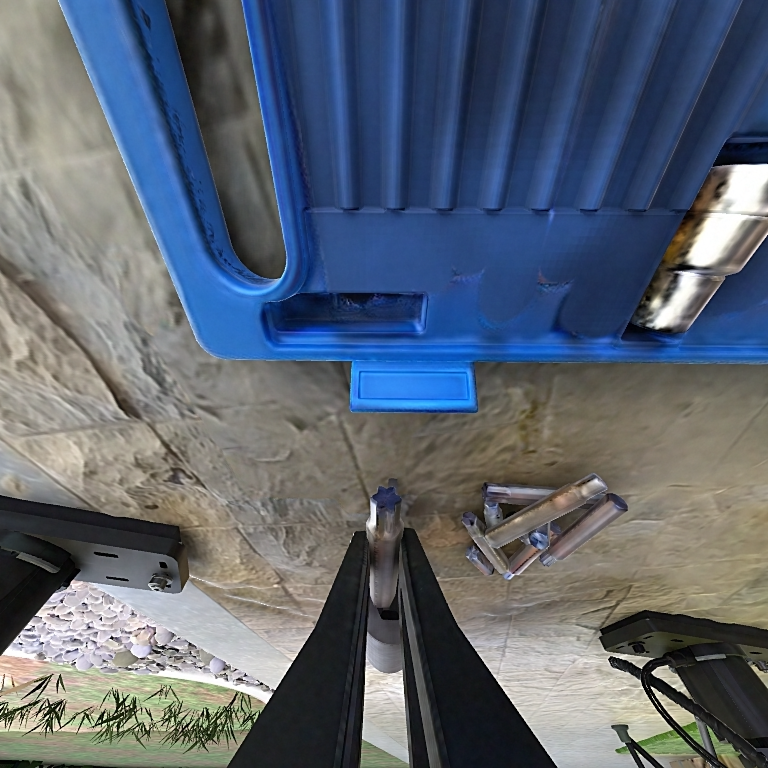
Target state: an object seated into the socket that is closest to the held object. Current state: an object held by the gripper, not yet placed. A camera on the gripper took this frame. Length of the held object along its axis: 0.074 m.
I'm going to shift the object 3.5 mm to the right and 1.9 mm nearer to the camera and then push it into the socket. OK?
No. Tilt the object's back end 3° further from the camera, pivoting on its leading end. Then make that move, and guide it straight in.
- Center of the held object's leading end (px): (382, 594)
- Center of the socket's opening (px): (390, 601)
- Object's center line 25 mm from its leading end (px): (383, 571)
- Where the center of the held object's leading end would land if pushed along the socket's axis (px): (382, 595)
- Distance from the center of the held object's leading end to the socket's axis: 4.0 mm
